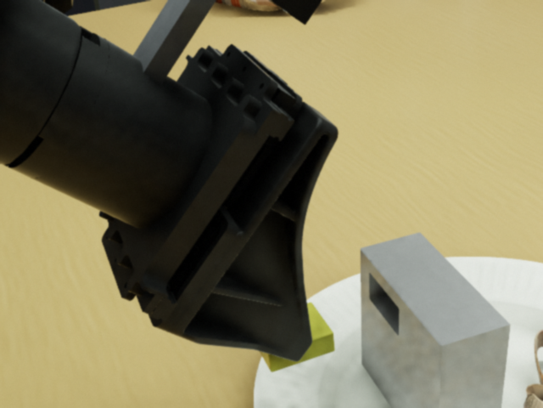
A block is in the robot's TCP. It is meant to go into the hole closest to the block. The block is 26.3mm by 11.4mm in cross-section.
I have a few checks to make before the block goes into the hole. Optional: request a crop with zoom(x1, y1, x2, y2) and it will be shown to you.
zoom(290, 230, 430, 370)
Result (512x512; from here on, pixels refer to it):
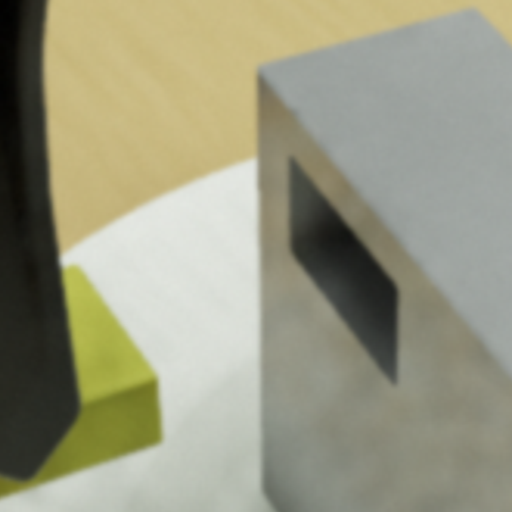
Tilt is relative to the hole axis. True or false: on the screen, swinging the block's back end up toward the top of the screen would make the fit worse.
False
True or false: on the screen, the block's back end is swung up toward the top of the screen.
False
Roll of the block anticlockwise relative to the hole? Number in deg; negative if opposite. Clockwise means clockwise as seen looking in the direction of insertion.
1.7
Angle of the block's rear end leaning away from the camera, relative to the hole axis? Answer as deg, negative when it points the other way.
0.7
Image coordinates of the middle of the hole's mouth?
(341, 268)
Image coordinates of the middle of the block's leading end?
(121, 350)
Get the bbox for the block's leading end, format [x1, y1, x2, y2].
[77, 260, 166, 445]
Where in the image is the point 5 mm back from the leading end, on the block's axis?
(85, 362)
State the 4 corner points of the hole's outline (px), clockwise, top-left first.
(289, 152), (398, 287), (396, 390), (289, 251)
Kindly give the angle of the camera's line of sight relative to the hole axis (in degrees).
69.3
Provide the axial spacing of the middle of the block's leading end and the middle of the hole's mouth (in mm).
32.2
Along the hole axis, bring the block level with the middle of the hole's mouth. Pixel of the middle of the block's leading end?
(346, 284)
